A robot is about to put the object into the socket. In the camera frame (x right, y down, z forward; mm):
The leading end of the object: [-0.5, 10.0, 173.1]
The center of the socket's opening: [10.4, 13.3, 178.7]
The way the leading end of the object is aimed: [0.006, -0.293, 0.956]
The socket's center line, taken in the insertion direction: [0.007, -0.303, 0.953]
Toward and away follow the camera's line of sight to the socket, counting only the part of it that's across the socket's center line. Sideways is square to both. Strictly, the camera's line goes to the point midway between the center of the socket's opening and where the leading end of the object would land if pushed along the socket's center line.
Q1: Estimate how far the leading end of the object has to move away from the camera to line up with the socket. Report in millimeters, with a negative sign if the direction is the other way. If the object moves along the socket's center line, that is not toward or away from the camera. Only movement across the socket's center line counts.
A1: 5.4
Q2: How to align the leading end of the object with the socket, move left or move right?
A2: right
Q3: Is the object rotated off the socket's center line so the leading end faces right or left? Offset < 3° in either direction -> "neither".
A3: neither
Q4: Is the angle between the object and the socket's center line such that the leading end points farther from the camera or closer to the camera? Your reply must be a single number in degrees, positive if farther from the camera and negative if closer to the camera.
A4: 1
